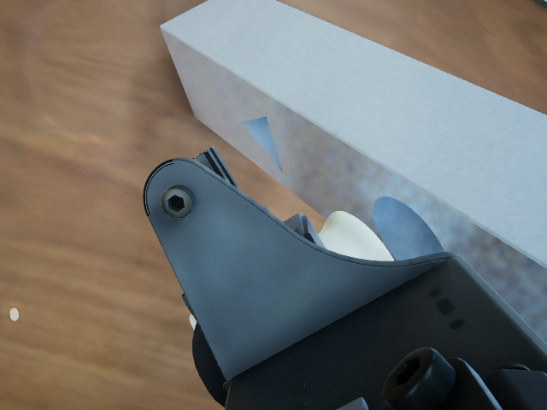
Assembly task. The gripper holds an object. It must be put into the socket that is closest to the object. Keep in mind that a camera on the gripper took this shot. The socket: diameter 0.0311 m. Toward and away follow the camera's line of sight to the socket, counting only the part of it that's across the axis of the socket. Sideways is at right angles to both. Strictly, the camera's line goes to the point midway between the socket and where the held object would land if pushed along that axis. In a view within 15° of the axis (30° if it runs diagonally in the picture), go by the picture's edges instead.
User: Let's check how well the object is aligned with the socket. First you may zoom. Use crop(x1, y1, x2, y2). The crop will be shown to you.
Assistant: crop(270, 130, 470, 330)
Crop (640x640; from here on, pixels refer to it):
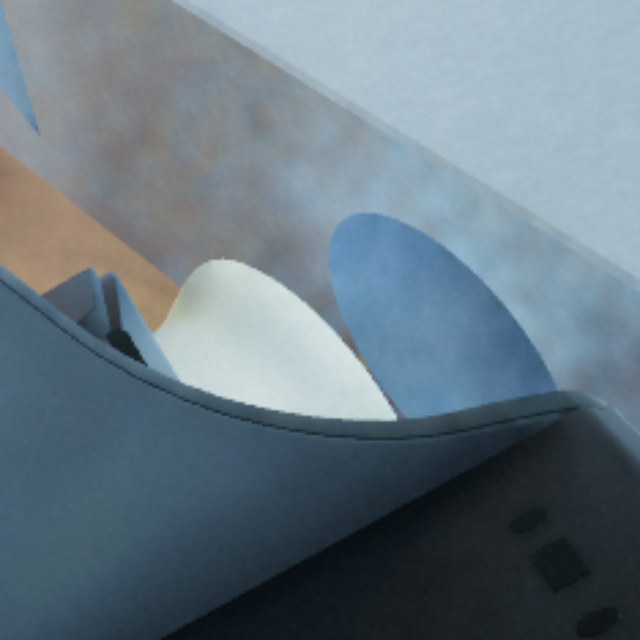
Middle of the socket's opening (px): x=445, y=358
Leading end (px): x=304, y=400
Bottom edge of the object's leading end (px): x=412, y=538
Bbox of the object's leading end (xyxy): [192, 257, 427, 540]
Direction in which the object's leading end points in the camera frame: [0.79, -0.54, 0.30]
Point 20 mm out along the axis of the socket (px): x=278, y=484
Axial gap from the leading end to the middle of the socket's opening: 14.3 mm
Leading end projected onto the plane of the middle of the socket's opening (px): x=424, y=312
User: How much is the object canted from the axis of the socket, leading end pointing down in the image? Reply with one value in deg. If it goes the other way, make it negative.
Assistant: -1
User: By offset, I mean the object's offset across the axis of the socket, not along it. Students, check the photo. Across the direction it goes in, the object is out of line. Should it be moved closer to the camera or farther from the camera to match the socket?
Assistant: Farther
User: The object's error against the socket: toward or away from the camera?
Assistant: Toward
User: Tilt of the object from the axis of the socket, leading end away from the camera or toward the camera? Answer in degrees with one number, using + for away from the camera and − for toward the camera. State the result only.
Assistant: 1
